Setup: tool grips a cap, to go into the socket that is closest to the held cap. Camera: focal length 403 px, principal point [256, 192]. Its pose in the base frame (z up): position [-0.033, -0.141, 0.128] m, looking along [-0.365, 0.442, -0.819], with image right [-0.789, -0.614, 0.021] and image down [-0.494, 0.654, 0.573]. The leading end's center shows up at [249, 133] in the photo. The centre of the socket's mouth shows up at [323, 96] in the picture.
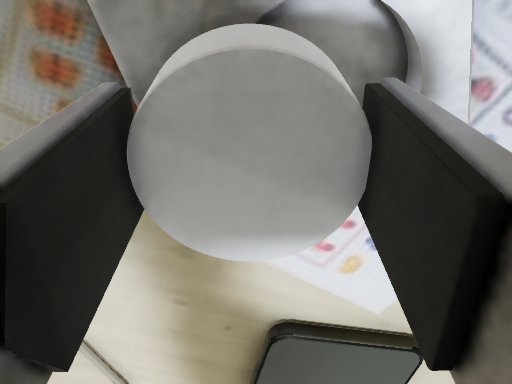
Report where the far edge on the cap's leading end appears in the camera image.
[271, 213]
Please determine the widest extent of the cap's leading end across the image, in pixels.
208 px
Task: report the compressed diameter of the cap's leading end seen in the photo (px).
191 px
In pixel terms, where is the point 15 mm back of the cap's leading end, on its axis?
[250, 162]
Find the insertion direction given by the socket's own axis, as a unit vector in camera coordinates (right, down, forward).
[-0.02, -0.57, 0.82]
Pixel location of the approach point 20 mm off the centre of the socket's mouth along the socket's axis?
[336, 127]
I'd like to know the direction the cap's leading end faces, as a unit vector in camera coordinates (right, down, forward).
[-0.02, -0.55, 0.83]
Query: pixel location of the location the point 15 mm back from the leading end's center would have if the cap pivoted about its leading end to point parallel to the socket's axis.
[250, 163]
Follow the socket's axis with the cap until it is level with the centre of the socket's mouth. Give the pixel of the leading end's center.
[249, 109]
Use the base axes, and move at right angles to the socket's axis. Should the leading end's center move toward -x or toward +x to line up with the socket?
-x
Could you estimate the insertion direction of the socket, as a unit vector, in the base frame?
[0.00, 0.00, -1.00]
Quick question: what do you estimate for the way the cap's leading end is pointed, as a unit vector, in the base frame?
[-0.02, 0.02, -1.00]
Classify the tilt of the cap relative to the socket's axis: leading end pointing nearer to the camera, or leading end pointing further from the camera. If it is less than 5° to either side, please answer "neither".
neither
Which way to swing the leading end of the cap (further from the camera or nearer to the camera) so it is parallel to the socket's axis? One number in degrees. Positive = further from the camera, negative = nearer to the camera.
-1
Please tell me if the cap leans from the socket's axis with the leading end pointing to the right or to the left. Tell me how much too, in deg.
0°
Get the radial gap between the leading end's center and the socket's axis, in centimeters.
2.10 cm
